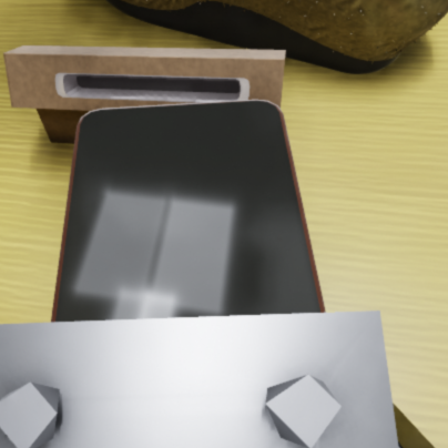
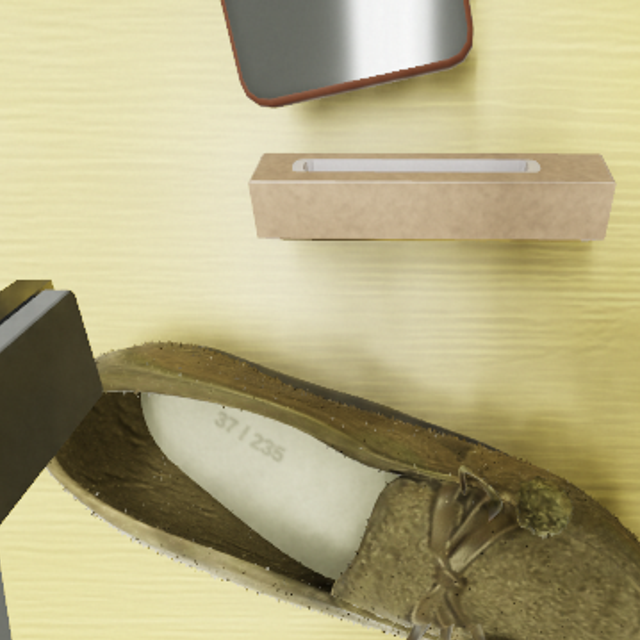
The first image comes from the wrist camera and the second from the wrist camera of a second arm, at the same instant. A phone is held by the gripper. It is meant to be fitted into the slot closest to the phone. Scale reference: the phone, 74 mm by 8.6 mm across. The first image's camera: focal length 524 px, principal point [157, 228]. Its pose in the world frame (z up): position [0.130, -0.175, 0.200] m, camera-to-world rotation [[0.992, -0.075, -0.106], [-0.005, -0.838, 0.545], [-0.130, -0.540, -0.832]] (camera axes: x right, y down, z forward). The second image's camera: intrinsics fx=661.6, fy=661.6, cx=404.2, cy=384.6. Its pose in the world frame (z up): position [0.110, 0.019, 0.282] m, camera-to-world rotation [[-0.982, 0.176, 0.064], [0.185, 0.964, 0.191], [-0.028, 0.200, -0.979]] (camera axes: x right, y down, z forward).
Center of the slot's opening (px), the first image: [148, 88]
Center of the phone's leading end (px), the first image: [178, 110]
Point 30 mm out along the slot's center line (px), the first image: [129, 107]
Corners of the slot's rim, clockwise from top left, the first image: [62, 74], [240, 79], [239, 103], [64, 96]
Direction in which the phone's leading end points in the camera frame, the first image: [0.00, -0.80, 0.59]
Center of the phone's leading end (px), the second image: [361, 88]
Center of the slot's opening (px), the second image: [415, 165]
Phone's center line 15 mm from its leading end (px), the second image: [350, 36]
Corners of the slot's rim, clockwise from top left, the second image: [305, 159], [527, 160], [530, 171], [301, 171]
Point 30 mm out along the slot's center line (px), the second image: [415, 69]
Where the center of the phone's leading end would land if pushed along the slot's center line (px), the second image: [364, 163]
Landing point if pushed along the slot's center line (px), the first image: [189, 94]
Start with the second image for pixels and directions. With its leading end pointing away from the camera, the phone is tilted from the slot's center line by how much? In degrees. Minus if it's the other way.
-26
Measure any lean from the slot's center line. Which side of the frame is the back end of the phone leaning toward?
Left
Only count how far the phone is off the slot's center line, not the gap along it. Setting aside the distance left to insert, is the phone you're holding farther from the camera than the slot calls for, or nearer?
Farther
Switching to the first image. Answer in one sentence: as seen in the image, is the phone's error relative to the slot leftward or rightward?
Its error is rightward.
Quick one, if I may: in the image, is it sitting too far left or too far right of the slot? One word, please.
right
